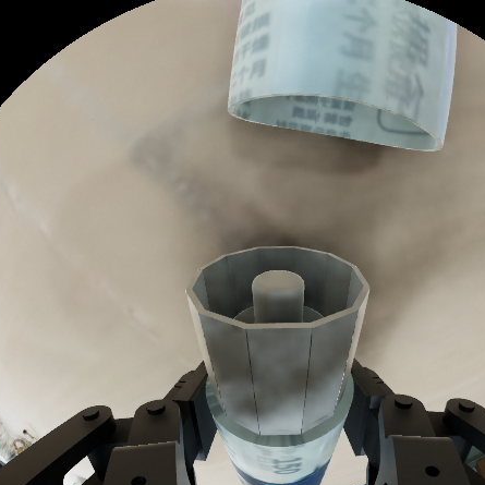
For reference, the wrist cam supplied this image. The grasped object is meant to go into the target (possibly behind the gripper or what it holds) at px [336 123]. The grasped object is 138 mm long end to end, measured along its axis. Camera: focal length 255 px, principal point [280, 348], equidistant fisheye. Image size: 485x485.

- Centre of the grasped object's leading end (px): [277, 274]
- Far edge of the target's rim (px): [329, 134]
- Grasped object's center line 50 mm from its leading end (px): [279, 406]
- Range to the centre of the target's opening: 6.4 cm
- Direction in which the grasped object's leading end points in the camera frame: [-0.01, -0.74, -0.67]
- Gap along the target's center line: 36.1 mm
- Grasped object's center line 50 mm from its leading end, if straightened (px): [264, 407]
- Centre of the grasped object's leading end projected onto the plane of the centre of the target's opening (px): [296, 108]
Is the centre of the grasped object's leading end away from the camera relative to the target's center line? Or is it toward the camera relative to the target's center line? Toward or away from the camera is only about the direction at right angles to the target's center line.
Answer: Toward
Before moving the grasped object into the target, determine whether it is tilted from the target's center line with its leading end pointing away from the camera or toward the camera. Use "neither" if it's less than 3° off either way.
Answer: neither
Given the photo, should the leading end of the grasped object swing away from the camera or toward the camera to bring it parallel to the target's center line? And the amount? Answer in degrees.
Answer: Away, 1°
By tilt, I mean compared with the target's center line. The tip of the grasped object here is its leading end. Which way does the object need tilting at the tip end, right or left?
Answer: Right
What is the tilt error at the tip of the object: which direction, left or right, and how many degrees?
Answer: Left, 6°
